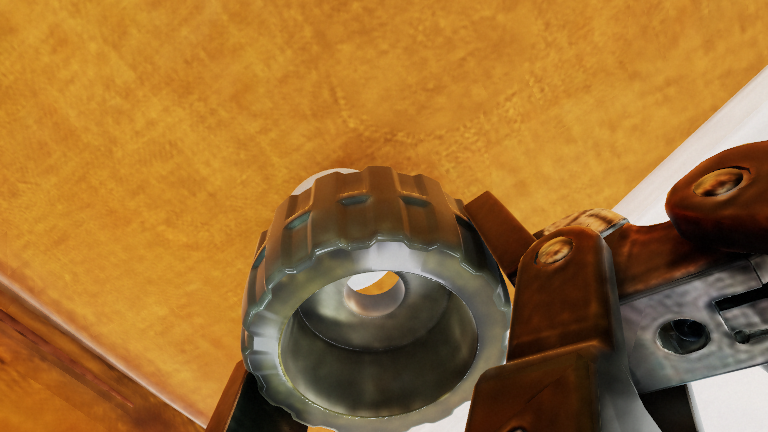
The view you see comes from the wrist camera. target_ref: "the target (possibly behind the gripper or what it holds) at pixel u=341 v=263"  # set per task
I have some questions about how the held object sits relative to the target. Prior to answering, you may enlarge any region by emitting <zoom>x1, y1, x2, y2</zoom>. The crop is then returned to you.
<zoom>230, 132, 530, 432</zoom>
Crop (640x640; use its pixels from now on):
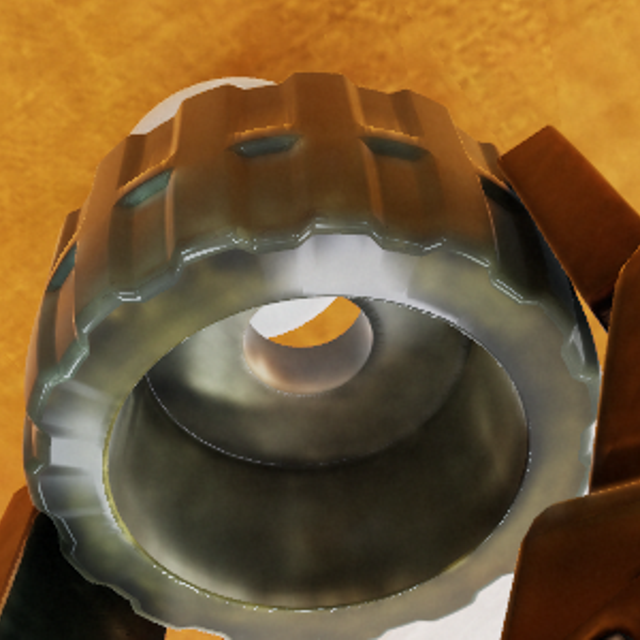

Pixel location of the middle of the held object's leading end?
(303,294)

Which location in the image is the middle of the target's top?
(237,280)

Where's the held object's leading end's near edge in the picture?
(301,67)

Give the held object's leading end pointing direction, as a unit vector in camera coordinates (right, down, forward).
[-0.08, -0.48, 0.87]

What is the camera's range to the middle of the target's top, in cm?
12.2 cm

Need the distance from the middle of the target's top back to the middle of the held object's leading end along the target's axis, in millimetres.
0.8 mm

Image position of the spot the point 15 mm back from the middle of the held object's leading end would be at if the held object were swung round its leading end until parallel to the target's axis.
(309,370)

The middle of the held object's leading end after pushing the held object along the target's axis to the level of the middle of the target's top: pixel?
(302,291)

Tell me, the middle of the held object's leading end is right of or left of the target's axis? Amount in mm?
Right, 8.1 mm

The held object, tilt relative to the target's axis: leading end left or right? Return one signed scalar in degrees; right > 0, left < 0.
-0.9

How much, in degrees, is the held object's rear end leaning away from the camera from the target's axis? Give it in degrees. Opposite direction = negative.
+1.4

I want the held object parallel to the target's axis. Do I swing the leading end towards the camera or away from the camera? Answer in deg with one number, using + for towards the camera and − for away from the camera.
-1.4

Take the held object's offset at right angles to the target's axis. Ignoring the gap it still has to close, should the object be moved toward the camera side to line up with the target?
Yes

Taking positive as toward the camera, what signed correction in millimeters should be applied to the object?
+1.9 mm

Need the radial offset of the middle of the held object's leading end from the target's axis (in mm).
8.3 mm
